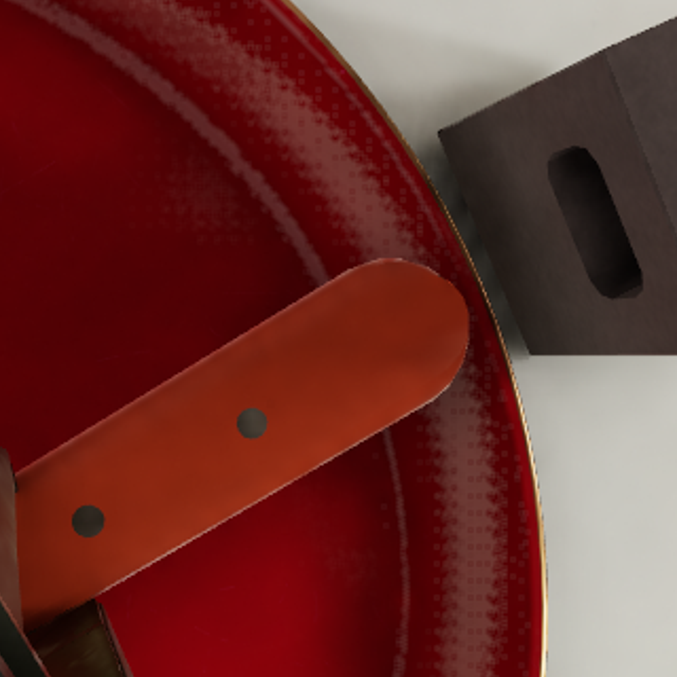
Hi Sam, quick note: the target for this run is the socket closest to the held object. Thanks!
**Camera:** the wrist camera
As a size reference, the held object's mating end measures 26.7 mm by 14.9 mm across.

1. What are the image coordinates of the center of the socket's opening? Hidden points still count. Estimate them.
(593, 224)
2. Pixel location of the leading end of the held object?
(447, 300)
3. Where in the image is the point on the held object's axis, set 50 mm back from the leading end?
(206, 443)
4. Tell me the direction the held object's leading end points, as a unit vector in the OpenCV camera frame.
[0.84, -0.50, 0.22]
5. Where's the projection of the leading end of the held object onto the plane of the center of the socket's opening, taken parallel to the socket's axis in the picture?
(583, 233)
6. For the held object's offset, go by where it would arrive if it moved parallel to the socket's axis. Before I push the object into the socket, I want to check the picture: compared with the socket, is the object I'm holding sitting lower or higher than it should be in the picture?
lower
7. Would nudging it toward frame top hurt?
No
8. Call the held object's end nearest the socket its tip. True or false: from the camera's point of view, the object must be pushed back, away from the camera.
False
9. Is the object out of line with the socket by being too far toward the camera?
No
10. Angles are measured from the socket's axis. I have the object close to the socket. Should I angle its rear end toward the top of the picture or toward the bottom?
Top
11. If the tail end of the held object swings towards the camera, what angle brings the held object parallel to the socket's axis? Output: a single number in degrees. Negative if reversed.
+1
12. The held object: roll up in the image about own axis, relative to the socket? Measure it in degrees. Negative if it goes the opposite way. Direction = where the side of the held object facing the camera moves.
+2
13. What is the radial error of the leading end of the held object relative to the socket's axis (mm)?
4.6 mm
